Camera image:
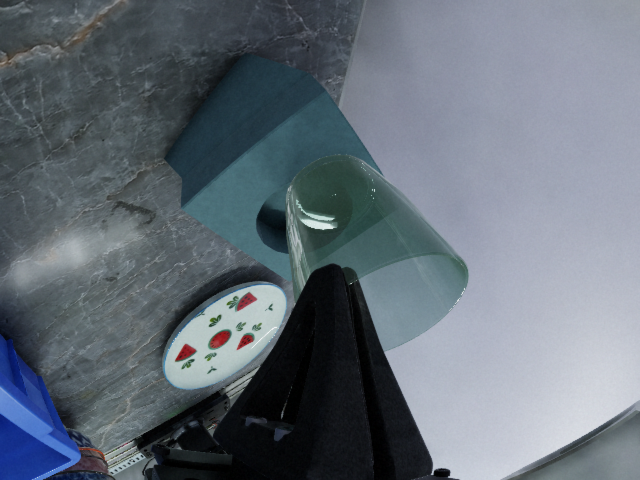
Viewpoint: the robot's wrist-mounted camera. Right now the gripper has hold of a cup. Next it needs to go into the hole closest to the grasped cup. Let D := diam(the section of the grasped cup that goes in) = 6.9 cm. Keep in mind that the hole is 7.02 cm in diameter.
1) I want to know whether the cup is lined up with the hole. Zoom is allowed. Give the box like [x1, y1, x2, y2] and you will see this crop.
[150, 10, 470, 330]
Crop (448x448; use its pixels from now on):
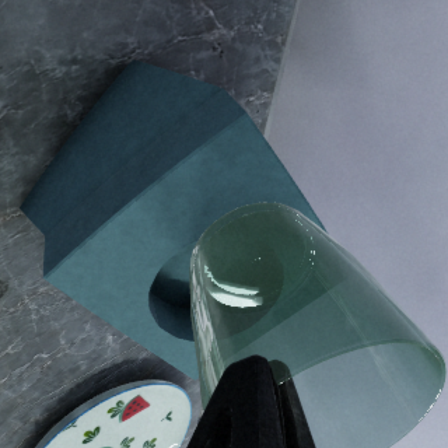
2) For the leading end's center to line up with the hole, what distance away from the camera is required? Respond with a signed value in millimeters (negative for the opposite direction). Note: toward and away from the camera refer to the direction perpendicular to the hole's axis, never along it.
+21
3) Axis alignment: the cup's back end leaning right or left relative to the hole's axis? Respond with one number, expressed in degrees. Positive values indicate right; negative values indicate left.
-1
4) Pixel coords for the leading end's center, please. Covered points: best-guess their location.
(254, 257)
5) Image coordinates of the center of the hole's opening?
(218, 292)
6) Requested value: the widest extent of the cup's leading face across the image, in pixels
131 px
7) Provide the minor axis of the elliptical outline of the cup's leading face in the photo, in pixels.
98 px
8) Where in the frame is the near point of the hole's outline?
(192, 242)
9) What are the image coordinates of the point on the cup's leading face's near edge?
(233, 207)
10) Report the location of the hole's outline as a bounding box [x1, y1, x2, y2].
[148, 234, 283, 341]
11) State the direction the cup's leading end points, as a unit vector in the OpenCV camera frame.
[-0.27, -0.69, 0.67]
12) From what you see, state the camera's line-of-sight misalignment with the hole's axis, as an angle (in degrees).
44°
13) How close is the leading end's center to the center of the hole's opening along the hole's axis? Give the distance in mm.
11 mm
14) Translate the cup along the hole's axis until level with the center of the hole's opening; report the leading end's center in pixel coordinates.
(246, 244)
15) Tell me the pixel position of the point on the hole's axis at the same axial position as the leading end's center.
(224, 307)
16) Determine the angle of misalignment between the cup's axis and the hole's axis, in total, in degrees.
1°
